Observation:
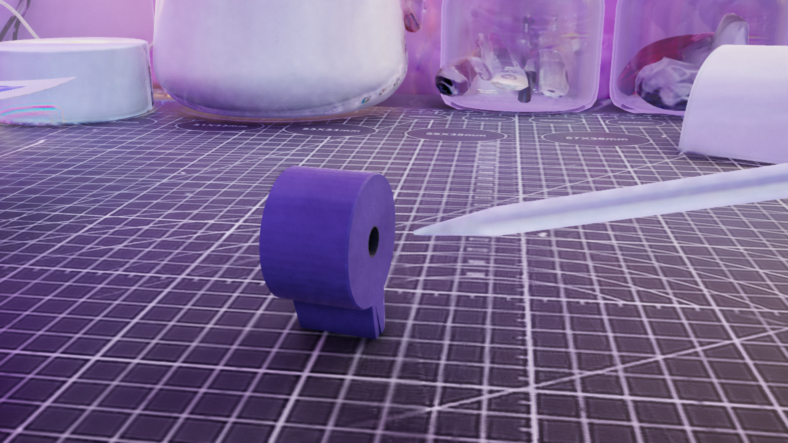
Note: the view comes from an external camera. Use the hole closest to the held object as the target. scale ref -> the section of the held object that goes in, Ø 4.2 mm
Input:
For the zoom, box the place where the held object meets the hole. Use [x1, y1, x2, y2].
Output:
[330, 160, 520, 350]
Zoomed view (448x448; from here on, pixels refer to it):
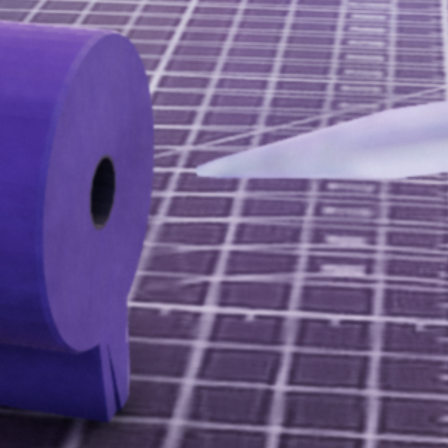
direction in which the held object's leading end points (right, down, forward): [-0.91, 0.13, 0.39]
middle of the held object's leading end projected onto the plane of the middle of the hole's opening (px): x=94, y=159
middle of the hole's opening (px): x=102, y=192
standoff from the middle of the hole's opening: 10.4 mm
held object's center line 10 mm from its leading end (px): x=298, y=157

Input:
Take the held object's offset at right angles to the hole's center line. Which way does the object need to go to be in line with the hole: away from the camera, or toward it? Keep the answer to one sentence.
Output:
It needs to go away from the camera.

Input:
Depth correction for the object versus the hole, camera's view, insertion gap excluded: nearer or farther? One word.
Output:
farther

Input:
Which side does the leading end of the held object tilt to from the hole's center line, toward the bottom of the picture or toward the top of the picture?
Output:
down
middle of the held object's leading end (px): x=197, y=171
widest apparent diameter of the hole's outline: 69 px
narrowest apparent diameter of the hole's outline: 23 px
